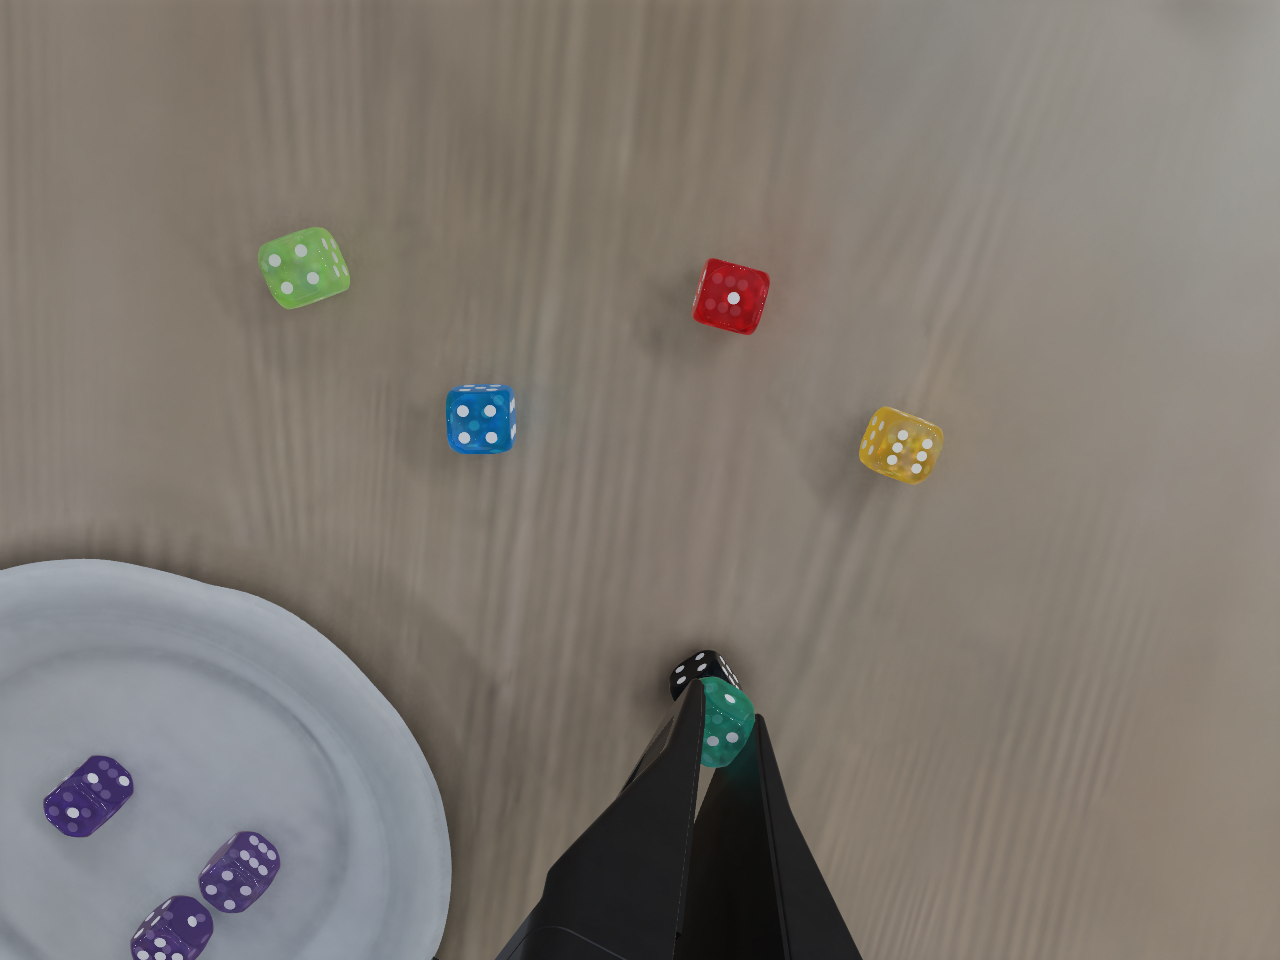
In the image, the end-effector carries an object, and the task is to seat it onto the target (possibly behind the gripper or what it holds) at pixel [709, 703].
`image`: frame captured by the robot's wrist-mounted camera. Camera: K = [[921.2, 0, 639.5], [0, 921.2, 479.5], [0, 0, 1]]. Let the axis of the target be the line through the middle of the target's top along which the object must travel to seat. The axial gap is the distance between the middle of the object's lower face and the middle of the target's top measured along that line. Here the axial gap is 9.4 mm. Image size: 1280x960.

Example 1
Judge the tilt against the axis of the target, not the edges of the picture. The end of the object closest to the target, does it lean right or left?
It leans right.
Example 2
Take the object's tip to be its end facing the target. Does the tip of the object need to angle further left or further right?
Further left
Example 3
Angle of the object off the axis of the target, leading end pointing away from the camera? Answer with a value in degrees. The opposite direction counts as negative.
-4
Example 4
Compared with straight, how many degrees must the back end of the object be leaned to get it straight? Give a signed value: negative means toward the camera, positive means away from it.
-4°
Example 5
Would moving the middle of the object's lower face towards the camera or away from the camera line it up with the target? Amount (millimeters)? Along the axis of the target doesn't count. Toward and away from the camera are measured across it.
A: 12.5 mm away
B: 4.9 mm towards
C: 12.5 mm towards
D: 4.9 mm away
D
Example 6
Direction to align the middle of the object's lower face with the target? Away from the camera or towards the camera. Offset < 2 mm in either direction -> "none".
Away
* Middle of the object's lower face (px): [712, 703]
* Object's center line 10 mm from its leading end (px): [712, 729]
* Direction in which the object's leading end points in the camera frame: [0.07, -0.34, 0.94]
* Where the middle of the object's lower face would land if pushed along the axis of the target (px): [709, 684]
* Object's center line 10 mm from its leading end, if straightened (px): [717, 726]
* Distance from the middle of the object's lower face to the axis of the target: 5.0 mm
